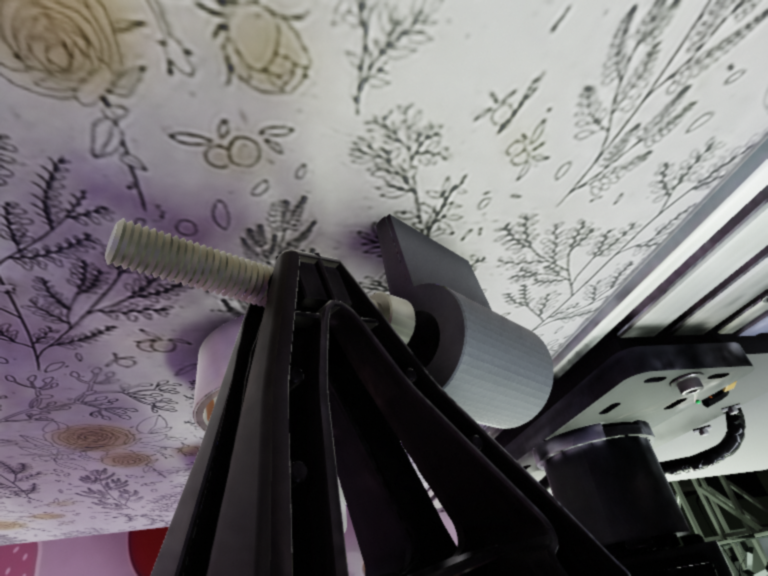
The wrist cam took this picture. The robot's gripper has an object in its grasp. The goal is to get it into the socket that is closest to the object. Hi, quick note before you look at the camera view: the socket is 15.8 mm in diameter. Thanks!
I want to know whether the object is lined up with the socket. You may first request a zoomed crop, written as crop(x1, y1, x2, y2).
crop(210, 220, 540, 550)
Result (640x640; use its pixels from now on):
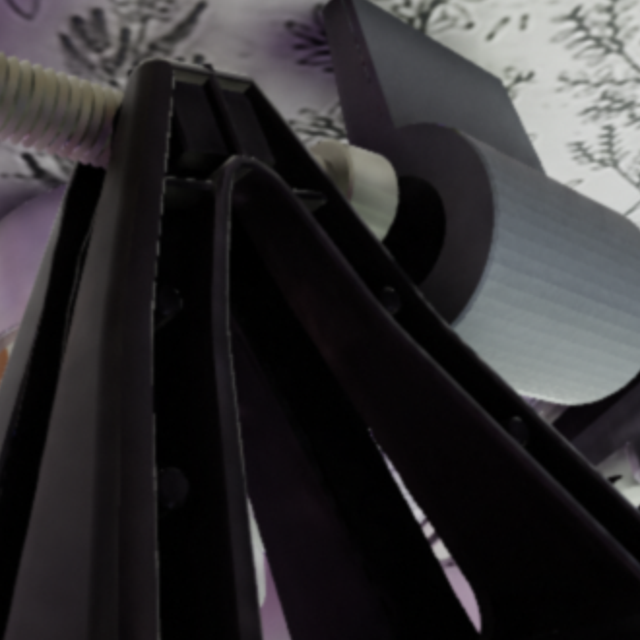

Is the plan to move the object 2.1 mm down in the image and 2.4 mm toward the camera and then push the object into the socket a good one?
No. Swing the object's back end 4° up in the image and 4° toward the camera, pivoting on its leading end. Then make that move, and push it straight in.
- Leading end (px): (366, 206)
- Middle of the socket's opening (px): (396, 235)
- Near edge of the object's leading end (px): (398, 218)
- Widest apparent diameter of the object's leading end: 106 px
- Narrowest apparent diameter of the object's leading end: 65 px
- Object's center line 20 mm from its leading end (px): (231, 165)
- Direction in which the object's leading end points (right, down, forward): [0.77, 0.27, 0.58]
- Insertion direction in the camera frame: [0.71, 0.32, 0.63]
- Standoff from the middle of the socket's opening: 4.4 mm
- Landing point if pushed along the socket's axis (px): (389, 215)
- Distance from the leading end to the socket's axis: 3.2 mm
